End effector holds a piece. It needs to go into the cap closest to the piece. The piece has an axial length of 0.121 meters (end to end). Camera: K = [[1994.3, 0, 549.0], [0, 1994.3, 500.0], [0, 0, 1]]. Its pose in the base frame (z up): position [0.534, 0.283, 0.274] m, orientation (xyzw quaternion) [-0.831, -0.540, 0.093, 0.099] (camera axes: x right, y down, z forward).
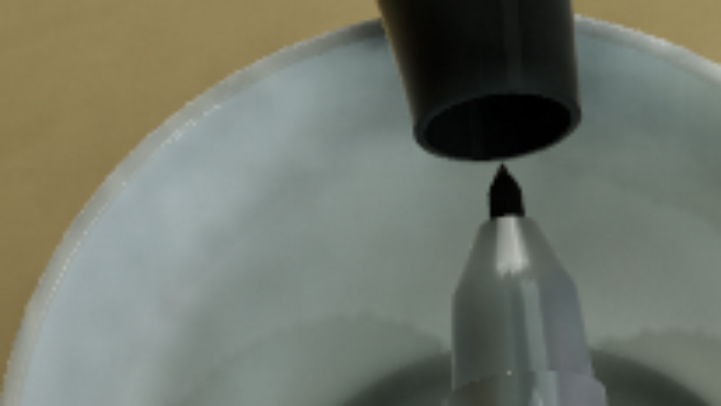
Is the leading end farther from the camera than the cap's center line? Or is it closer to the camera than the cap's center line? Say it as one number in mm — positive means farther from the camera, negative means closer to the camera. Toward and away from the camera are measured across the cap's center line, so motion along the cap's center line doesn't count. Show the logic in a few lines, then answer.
Leading end at [501, 162], cap at [498, 126]
Gap along the axis ≈ 2.9 mm
Pushed straight in, it lands at [498, 133]
Its miss has a component of 7.4 px farther from the camera
Scale that way ≈ 4.6 px/mm
Offset = 7.4 / 4.6 = 1.6 mm
Final answer: 1.6

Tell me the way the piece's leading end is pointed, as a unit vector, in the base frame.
[-0.95, 0.31, -0.01]

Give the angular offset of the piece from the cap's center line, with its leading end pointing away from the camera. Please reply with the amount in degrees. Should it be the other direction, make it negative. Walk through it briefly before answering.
If it were straight, the piece would be seen about 65° from end-on
It's seen about 64° from end-on
Its back end leans 65 - 64 = 1° closer to the camera, so its leading end points farther from the camera
Final answer: 1

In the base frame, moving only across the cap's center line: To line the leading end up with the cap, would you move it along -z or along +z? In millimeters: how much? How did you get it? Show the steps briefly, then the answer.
Move right ≈ 0.0 mm, along [0.30, 0.95, -0.02]
Move farther from the camera ≈ -1.6 mm, along [-0.02, -0.02, -1.00]
z: 0.0 × -0.02 + -1.6 × -1.0 = 1.6 mm
Final answer: +z, 1.6 mm

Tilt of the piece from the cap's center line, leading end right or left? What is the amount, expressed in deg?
right, 1°
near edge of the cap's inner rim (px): [494, 92]
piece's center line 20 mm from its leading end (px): [520, 358]
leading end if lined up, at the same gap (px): [501, 154]
